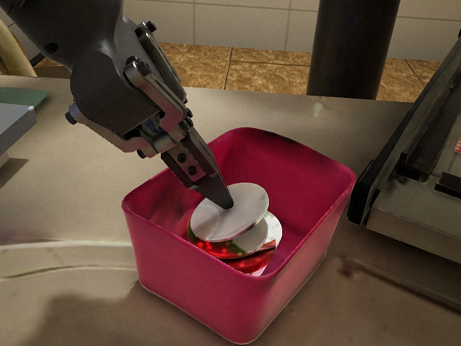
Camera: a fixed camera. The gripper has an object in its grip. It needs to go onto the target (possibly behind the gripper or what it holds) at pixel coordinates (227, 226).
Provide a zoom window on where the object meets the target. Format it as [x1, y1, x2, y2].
[150, 180, 290, 320]
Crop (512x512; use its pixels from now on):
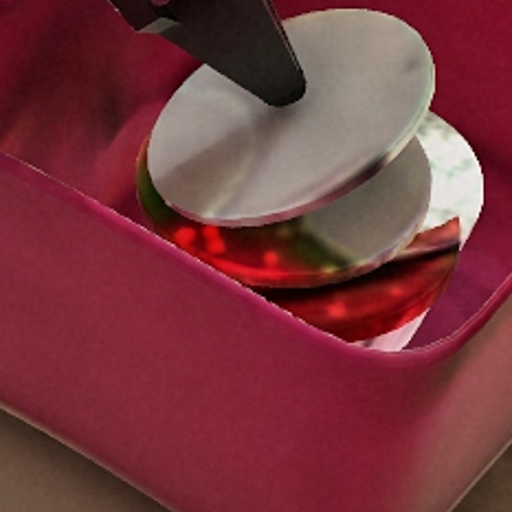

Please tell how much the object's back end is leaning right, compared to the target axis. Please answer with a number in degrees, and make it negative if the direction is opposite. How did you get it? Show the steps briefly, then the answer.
Leading end at (291, 116)
10 mm back along its center line: (270, 73)
If it were straight, that would be at (294, 71)
The difference has a component of 23.8 px left
At about 5.86 px/mm, that's 23.8 / 5.86 = 4.1 mm
Its back end leans asin(4.1 / 10) = 24° that way, so its leading end points right
Answer: -24

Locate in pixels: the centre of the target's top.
(284, 168)

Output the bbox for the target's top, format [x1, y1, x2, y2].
[135, 76, 431, 275]

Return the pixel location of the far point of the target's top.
(289, 75)

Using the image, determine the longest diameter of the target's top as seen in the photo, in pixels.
297 px

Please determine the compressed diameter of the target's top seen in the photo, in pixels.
198 px

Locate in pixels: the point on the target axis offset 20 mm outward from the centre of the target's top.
(288, 80)

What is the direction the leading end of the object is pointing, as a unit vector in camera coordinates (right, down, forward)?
[0.36, 0.77, 0.52]

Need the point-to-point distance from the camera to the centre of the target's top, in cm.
29.7 cm

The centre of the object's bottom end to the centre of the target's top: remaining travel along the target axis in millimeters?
12.2 mm

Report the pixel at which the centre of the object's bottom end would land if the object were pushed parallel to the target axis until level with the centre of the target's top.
(288, 169)

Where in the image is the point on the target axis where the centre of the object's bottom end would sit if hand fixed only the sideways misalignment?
(286, 115)
